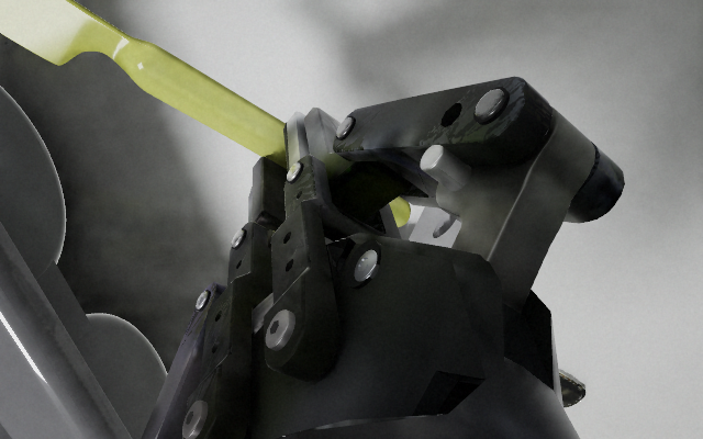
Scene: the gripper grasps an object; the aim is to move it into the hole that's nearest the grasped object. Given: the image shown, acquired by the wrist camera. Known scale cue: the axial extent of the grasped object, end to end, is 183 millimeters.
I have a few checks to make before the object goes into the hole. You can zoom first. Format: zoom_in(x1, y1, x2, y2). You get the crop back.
zoom_in(370, 180, 480, 290)
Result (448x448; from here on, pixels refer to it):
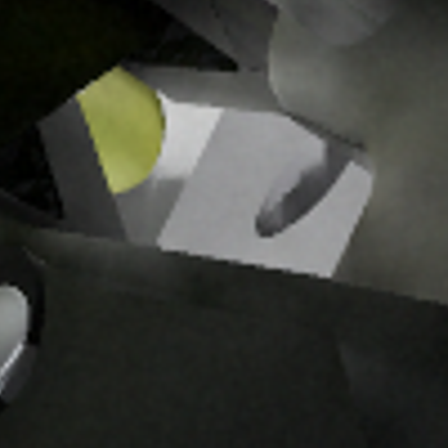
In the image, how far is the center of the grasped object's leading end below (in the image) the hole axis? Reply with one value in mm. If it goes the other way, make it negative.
6.4
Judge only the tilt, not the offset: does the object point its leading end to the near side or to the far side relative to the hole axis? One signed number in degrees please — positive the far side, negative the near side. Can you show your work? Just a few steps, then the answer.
Leading end at (138, 155)
10 mm back along its center line: (56, 107)
If it were straight, that would be at (52, 107)
The difference has a component of 3.9 px to the near side
At about 5.06 px/mm, that's 3.9 / 5.06 = 0.8 mm
Its rear end leans asin(0.8 / 10) = 5° that way, so its leading end points to the far side
Answer: 5
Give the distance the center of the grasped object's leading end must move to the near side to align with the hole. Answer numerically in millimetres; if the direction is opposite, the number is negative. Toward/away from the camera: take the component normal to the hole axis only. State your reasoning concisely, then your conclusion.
Leading end at (138, 155), hole at (310, 172)
Gap along the axis ≈ 14.4 mm
Pushed straight in, it lands at (256, 221)
Its miss has a component of 22.1 px to the far side
Scale that way ≈ 5.92 px/mm
Offset = 22.1 / 5.92 = 3.7 mm
Answer: 3.7
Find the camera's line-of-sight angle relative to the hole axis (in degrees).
57
